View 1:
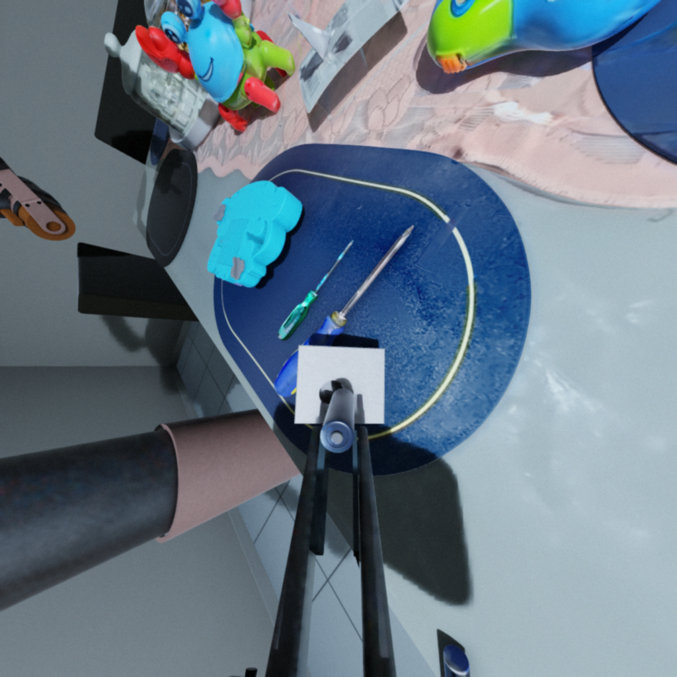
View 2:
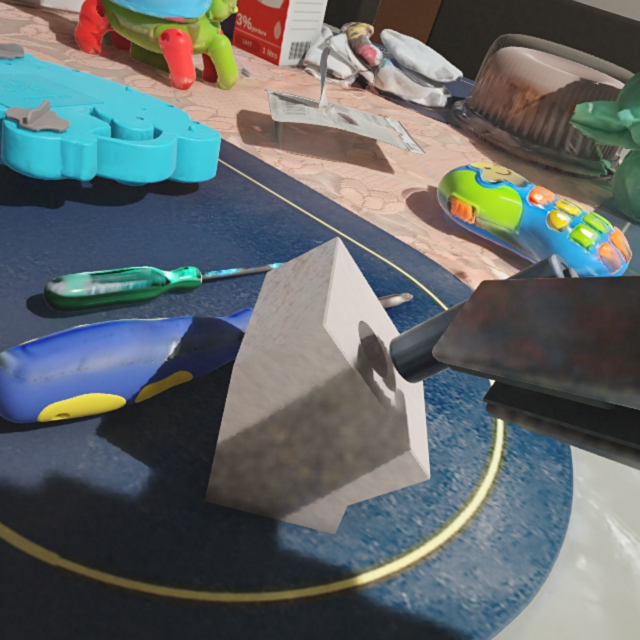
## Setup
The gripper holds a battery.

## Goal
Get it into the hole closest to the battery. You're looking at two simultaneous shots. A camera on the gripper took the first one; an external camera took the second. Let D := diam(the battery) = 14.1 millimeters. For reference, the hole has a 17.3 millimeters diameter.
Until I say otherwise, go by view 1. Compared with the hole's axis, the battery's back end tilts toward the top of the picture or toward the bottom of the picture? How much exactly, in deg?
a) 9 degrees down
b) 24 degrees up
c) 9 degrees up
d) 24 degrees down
a

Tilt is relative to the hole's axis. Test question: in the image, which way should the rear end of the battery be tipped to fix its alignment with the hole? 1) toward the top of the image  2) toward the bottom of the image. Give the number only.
1

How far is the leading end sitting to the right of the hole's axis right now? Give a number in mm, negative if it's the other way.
6

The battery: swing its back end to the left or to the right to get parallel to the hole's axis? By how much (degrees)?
Right, 11 degrees

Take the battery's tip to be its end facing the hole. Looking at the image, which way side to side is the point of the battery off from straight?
Right

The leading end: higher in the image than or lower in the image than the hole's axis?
Lower

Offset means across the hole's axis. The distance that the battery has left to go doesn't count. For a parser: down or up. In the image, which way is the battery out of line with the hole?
down
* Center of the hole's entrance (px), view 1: [332, 393]
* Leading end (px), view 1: [343, 399]
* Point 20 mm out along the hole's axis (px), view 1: [336, 398]
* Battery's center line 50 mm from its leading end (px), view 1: [336, 438]
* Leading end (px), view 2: [403, 361]
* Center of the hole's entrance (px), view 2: [373, 349]
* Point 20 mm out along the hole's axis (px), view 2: [438, 321]
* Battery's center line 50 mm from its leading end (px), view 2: [574, 276]
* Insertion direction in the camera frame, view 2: [-0.85, 0.39, 0.35]
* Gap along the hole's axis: 6 mm
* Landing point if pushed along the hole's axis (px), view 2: [383, 369]
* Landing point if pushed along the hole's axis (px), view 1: [341, 397]

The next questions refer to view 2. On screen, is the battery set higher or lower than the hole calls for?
lower

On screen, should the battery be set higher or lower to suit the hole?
higher

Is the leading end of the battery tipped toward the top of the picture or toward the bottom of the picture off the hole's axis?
Down
